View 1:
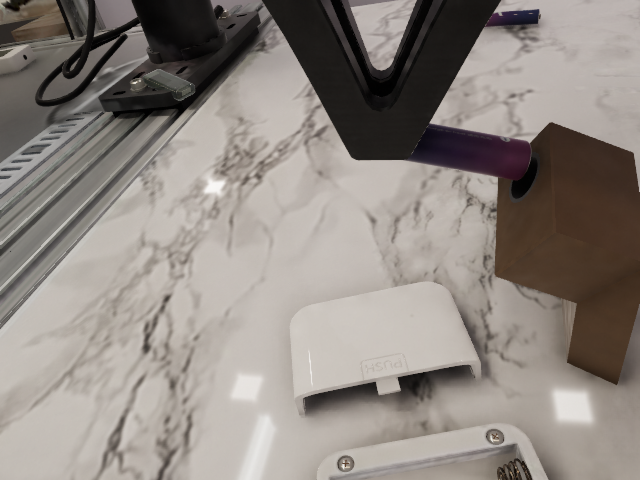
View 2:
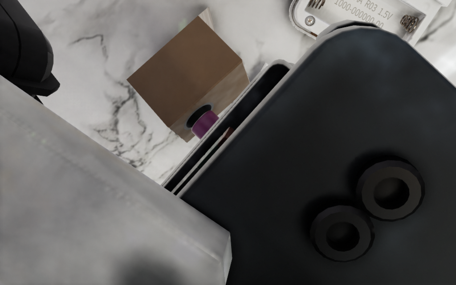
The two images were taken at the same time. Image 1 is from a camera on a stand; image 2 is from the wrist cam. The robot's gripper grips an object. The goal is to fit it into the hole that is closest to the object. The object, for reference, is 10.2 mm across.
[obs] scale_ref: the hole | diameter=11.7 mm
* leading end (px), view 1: (523, 161)
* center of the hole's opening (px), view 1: (523, 177)
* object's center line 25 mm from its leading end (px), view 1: (427, 143)
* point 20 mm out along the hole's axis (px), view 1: (454, 152)
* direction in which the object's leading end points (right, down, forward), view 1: [0.98, 0.17, 0.02]
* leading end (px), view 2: (200, 119)
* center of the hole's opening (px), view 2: (198, 116)
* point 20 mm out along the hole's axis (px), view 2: (234, 156)
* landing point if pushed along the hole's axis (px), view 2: (194, 113)
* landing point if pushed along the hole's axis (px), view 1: (535, 165)
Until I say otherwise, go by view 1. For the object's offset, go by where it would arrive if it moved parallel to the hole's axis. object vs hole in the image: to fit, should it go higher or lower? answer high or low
low
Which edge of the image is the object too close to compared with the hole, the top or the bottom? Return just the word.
top
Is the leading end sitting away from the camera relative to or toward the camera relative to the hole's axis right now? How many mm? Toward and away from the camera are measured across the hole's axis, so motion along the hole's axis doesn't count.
toward, 3 mm
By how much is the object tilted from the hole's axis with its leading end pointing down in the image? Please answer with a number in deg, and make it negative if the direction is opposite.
-9
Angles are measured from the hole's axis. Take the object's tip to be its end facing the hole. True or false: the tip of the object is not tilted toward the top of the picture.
False
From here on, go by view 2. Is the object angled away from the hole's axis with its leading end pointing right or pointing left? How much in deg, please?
left, 4°
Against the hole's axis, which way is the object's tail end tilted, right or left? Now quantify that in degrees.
right, 4°
